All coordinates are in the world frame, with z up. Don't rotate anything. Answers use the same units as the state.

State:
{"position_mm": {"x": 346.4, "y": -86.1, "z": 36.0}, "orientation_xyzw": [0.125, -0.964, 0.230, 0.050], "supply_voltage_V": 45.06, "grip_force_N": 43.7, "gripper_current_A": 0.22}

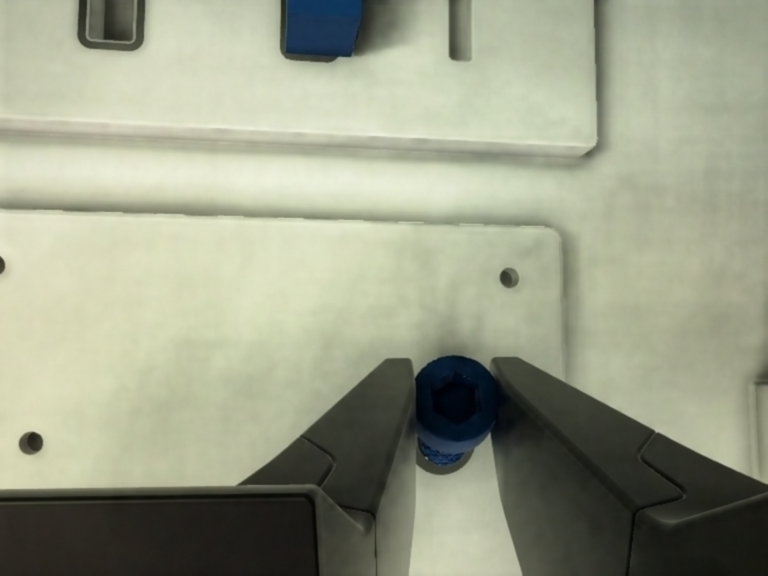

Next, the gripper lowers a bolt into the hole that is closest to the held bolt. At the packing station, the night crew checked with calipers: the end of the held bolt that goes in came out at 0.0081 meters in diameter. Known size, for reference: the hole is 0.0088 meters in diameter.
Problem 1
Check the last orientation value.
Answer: [0.125, -0.964, 0.230, 0.050]

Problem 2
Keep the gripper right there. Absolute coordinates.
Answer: {"x": 346.4, "y": -86.1, "z": 36.0}
